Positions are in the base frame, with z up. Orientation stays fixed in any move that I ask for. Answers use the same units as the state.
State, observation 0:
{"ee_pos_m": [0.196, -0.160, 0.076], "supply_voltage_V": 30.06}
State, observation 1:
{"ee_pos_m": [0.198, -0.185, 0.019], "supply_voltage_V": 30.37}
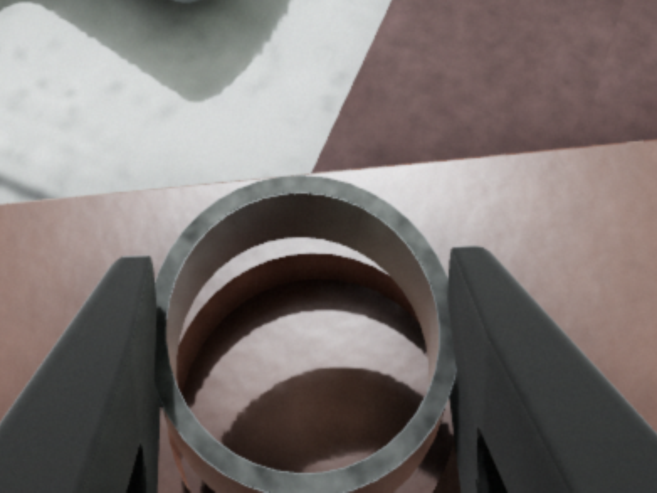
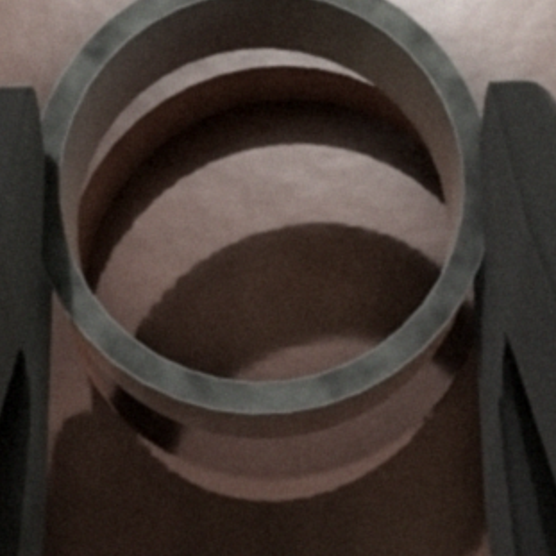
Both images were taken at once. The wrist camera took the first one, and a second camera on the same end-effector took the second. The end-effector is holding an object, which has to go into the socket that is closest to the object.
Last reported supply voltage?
30.37 V

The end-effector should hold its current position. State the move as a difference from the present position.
[0.000, 0.000, 0.000]

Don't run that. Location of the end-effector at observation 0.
[0.196, -0.160, 0.076]

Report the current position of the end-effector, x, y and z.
[0.198, -0.185, 0.019]
